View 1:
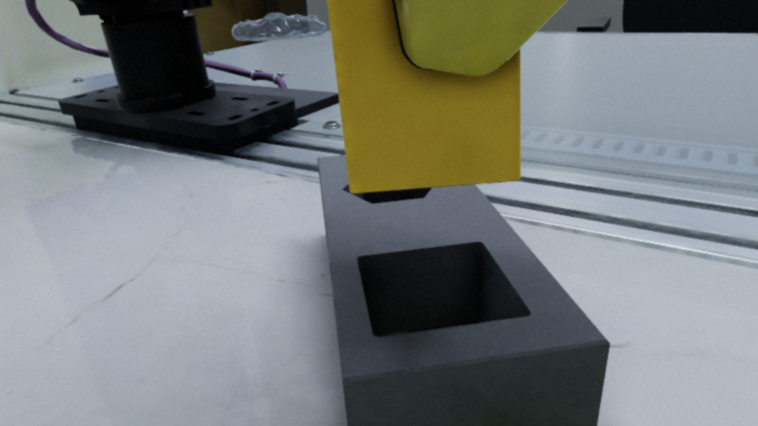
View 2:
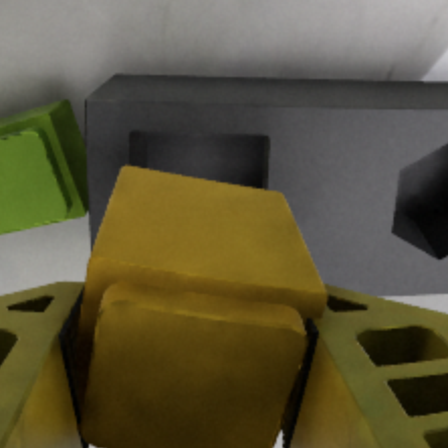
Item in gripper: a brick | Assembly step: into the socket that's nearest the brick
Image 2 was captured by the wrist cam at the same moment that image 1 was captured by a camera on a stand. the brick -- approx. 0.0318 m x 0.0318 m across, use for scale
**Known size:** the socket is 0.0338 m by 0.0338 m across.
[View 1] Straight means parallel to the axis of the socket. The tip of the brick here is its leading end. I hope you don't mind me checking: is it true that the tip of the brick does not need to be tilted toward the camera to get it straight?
Yes
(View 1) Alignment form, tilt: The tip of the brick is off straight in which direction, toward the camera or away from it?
The tip is off straight by 5° toward the camera.
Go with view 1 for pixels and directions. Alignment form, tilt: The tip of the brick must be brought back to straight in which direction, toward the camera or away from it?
The tip must be brought back 5° away from the camera.
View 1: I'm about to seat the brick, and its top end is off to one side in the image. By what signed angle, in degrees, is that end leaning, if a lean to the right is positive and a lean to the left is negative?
-2°
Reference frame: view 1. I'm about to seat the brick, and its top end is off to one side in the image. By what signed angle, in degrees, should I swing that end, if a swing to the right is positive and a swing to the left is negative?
2°
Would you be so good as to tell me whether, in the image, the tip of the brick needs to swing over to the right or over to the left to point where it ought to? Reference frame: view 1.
It needs to swing 2° over to the left.
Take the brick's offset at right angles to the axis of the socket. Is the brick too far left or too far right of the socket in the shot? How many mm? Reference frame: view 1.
Left, 1 mm
